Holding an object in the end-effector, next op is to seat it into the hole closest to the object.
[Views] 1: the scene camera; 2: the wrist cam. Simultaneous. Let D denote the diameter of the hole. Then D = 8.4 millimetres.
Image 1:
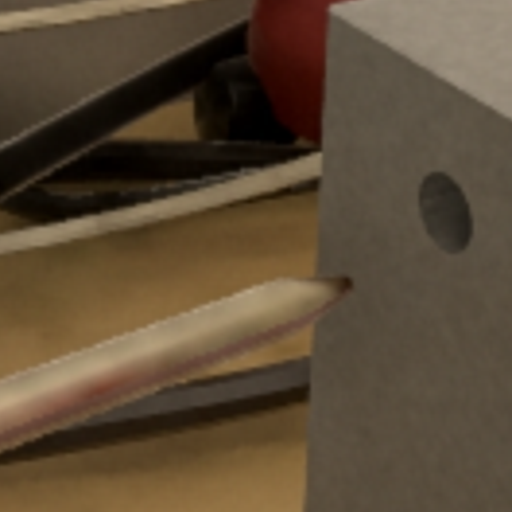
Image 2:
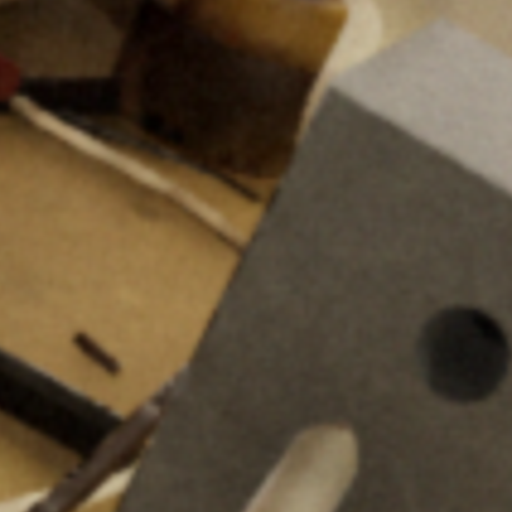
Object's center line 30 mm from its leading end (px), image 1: [98, 380]
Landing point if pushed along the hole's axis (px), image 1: [408, 262]
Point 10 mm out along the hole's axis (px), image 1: [365, 240]
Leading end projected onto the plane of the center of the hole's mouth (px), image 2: [367, 404]
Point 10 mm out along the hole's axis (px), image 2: [431, 387]

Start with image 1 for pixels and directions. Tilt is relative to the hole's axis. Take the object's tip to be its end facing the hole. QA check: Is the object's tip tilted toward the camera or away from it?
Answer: The tip is tilted 5.7° away from the camera.

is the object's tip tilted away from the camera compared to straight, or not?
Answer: yes
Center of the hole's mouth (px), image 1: [445, 213]

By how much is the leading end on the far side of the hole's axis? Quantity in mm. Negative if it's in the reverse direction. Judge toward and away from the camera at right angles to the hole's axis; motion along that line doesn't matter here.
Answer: 9.0

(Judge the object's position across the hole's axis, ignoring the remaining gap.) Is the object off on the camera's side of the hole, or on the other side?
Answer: the other side
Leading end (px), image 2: [341, 430]
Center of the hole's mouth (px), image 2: [461, 355]
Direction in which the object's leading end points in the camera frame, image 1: [0.66, -0.22, 0.71]
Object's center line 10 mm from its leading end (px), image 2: [318, 467]
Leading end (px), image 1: [347, 284]

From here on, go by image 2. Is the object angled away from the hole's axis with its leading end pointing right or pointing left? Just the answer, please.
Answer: Left

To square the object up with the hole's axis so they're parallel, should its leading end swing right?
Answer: Yes
